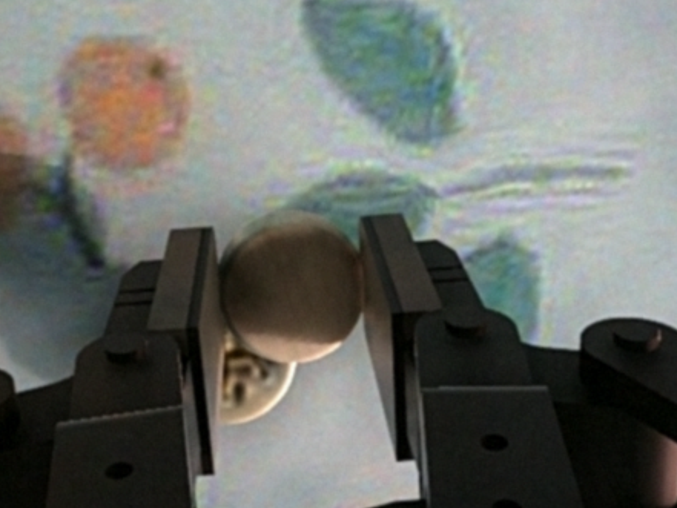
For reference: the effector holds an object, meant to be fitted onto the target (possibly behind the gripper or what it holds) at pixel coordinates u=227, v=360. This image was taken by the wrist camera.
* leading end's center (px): (290, 277)
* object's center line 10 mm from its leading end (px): (291, 294)
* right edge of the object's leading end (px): (359, 265)
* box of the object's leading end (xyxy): [219, 208, 360, 344]
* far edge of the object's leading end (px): (302, 343)
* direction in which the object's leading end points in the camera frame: [-0.02, -0.17, 0.98]
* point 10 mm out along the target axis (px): (228, 378)
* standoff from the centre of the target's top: 3 mm
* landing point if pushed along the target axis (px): (289, 273)

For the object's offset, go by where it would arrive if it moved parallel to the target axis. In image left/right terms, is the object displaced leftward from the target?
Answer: No

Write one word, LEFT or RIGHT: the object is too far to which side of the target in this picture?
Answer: RIGHT

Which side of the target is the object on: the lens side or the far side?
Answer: the lens side

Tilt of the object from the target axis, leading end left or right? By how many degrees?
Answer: 4° right
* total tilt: 5°
